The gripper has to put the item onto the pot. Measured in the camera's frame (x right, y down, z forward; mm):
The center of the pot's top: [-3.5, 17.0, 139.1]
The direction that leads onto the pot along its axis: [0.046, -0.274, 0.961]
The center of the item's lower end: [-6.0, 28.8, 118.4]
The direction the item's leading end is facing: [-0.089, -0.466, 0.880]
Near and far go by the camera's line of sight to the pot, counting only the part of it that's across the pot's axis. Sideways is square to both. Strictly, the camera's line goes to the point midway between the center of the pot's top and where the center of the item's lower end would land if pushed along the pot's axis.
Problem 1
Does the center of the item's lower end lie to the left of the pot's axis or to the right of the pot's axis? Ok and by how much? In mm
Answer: 0 mm
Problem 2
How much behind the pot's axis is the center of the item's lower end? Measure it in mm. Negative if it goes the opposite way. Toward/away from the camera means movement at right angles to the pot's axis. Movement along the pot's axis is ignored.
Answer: 6
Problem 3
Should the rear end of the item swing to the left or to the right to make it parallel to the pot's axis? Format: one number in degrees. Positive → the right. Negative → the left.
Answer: -10
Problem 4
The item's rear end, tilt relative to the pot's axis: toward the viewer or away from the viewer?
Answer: away
